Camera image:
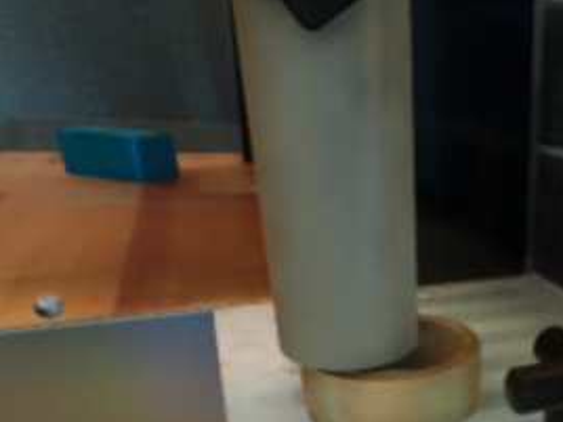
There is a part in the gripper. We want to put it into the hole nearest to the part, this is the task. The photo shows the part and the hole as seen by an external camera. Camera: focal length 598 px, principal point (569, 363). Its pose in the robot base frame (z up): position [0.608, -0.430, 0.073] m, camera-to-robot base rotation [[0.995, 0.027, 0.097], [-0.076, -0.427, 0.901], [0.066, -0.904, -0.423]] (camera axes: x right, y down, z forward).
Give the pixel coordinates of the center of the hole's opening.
(393, 342)
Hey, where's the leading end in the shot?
(351, 342)
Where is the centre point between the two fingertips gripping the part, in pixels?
(354, 16)
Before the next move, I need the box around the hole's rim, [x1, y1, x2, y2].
[319, 317, 463, 373]
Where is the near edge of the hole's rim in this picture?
(397, 372)
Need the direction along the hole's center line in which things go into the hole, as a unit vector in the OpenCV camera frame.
[-0.07, 0.90, 0.42]
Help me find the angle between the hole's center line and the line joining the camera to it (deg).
67°
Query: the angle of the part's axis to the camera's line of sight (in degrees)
66°
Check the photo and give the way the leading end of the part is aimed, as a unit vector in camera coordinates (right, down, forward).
[-0.09, 0.89, 0.44]
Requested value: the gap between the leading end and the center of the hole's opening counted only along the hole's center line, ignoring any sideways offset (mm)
1.4 mm
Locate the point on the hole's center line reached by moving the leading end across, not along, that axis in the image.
(392, 337)
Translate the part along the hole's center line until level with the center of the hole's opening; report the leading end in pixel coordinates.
(351, 348)
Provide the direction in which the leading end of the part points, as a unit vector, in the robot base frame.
[-0.02, 0.02, -1.00]
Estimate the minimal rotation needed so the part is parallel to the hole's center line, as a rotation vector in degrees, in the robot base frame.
[-1, -1, 0]
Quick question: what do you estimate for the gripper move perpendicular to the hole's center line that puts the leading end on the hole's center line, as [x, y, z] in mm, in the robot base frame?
[8.4, 3.9, 0.0]
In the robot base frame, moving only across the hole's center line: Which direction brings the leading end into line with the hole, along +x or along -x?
+x
